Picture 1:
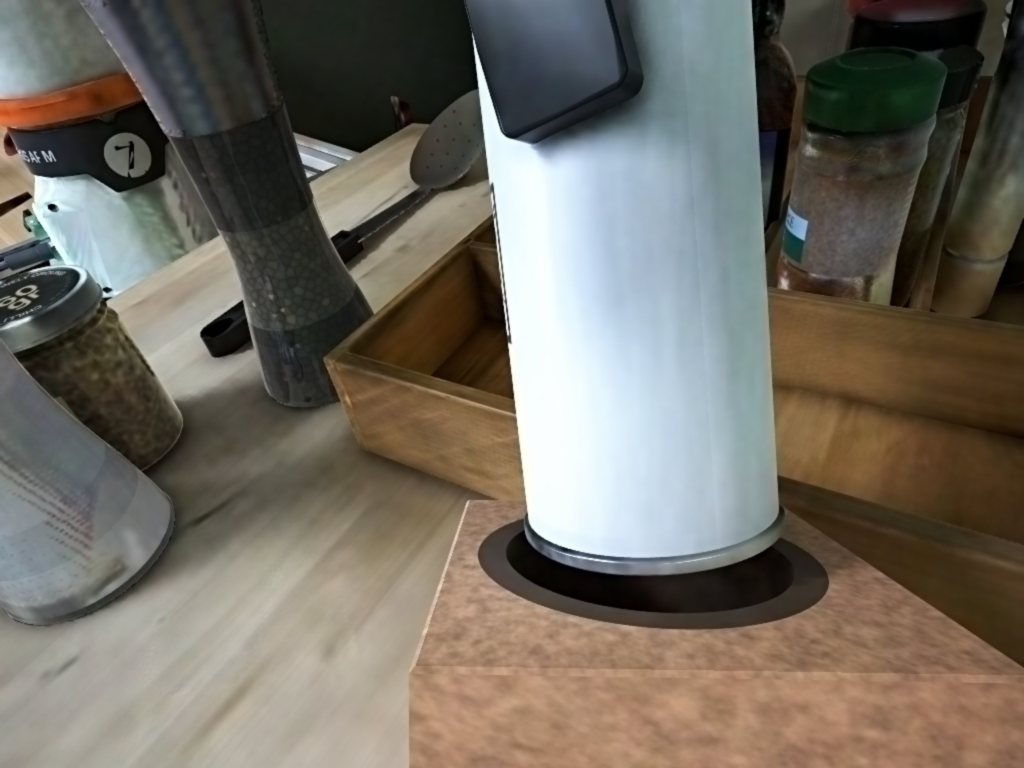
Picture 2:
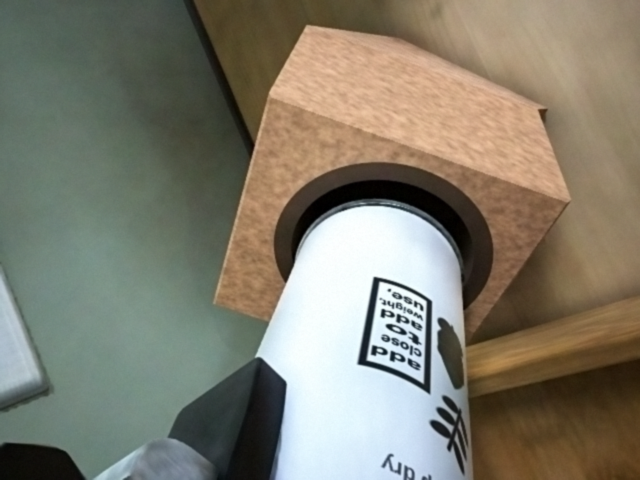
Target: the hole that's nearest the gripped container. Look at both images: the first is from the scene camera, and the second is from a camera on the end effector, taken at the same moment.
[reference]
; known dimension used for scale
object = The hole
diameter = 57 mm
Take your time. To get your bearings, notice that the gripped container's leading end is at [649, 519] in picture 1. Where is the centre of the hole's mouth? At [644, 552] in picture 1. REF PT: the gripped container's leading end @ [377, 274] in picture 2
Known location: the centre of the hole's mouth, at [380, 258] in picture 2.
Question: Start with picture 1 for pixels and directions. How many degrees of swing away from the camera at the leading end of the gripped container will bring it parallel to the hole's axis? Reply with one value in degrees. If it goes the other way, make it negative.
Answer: -5

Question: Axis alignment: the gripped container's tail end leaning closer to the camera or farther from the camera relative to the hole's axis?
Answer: Closer

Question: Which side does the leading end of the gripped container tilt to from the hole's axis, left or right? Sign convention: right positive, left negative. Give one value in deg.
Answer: 6

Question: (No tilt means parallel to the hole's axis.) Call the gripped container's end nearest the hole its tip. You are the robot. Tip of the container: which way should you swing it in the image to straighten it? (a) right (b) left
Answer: b

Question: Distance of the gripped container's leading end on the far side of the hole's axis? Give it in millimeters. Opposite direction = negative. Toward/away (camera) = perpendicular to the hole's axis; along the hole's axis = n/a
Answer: 0.2

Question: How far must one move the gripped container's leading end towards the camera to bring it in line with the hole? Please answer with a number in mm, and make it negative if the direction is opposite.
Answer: 0.2

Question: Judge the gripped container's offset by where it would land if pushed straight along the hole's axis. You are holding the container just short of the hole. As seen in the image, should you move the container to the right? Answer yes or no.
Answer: No

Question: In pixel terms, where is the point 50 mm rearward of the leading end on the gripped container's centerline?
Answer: [628, 273]

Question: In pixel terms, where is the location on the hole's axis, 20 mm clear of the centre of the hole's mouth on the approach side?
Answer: [646, 457]

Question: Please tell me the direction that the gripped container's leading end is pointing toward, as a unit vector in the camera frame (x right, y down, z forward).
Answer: [0.11, 0.98, 0.15]

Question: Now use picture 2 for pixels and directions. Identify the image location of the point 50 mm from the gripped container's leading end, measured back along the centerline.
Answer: [357, 390]

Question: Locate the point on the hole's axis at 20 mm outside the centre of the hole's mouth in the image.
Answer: [375, 301]

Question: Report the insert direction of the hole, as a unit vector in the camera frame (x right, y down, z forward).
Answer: [0.15, -0.60, 0.79]

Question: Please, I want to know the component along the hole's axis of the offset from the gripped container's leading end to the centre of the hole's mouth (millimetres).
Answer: 7.1 mm

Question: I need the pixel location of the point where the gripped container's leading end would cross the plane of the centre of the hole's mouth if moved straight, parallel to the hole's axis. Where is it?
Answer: [379, 260]

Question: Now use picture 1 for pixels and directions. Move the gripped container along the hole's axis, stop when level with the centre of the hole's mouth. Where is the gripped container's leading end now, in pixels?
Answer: [648, 552]

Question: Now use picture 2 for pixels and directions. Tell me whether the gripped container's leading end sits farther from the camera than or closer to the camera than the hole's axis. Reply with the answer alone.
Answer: Farther
